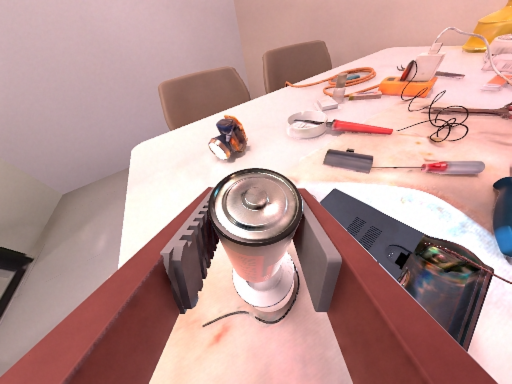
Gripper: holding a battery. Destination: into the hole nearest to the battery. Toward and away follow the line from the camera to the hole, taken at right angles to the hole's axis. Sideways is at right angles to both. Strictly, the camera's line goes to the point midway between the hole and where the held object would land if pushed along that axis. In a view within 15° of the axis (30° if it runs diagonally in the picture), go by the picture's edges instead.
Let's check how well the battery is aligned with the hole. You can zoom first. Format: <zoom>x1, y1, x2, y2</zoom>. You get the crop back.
<zoom>160, 150, 370, 360</zoom>
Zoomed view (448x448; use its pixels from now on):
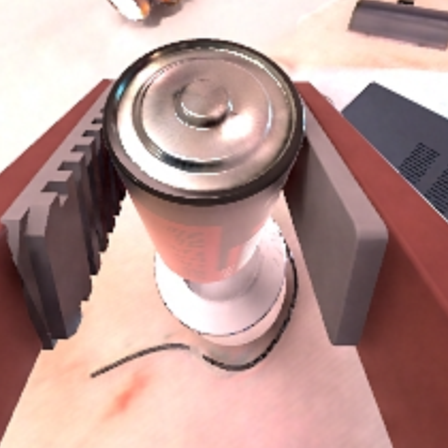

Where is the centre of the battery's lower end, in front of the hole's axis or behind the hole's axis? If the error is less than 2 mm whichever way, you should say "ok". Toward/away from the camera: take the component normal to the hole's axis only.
in front

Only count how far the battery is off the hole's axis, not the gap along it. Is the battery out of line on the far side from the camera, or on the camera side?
On the camera side, 6.0 mm.

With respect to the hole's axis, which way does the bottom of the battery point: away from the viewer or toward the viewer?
away

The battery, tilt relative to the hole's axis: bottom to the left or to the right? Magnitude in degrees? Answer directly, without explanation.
left, 7°

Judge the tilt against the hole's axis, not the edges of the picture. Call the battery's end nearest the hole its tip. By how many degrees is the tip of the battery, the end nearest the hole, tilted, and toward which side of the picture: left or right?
7° to the left

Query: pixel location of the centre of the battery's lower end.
(205, 221)

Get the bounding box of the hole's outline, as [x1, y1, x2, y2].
[177, 212, 259, 301]

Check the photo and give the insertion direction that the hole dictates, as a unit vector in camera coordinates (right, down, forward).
[0.17, 0.66, 0.73]

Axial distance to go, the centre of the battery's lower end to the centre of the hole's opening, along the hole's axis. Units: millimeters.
Hard to tell at this size: about 45 to 61 mm. A closer look would settle it.

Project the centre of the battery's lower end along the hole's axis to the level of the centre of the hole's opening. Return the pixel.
(226, 266)

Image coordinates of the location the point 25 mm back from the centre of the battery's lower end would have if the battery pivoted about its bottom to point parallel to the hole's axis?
(187, 183)
